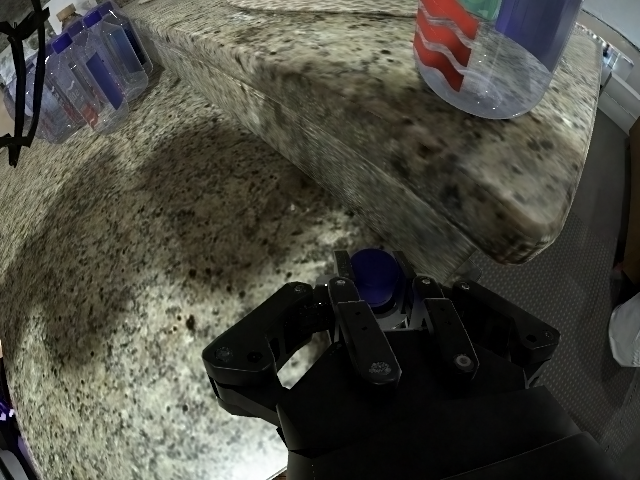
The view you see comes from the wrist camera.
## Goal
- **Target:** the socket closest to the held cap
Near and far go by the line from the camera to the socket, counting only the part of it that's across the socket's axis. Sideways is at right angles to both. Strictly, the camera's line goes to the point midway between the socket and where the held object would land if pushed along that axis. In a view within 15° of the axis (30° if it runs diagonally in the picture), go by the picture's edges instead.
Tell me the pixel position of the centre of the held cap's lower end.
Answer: (369, 286)

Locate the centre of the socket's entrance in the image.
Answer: (376, 291)

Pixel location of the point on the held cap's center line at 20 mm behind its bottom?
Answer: (374, 265)

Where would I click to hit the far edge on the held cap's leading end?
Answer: (376, 269)

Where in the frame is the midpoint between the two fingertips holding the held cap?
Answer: (367, 266)

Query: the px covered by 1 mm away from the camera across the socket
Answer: 1.5

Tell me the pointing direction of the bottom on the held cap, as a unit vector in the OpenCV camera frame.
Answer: [0.00, 0.70, 0.71]

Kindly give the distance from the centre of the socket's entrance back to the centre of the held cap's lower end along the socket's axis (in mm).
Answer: 17.8 mm

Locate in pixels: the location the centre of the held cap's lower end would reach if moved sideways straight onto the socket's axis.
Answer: (379, 283)

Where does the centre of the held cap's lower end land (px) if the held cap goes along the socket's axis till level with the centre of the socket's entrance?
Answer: (367, 294)

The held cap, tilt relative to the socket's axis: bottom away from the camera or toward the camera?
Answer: toward

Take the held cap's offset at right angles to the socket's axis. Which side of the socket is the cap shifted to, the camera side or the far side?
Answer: The camera side, 3.9 mm.

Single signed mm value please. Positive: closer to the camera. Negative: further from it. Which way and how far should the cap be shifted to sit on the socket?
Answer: -3.9
